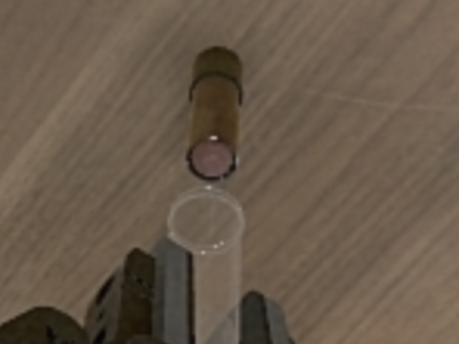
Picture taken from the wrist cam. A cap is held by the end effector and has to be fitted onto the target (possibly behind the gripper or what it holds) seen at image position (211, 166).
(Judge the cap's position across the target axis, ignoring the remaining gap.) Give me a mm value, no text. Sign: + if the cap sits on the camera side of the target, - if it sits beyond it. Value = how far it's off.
7.0
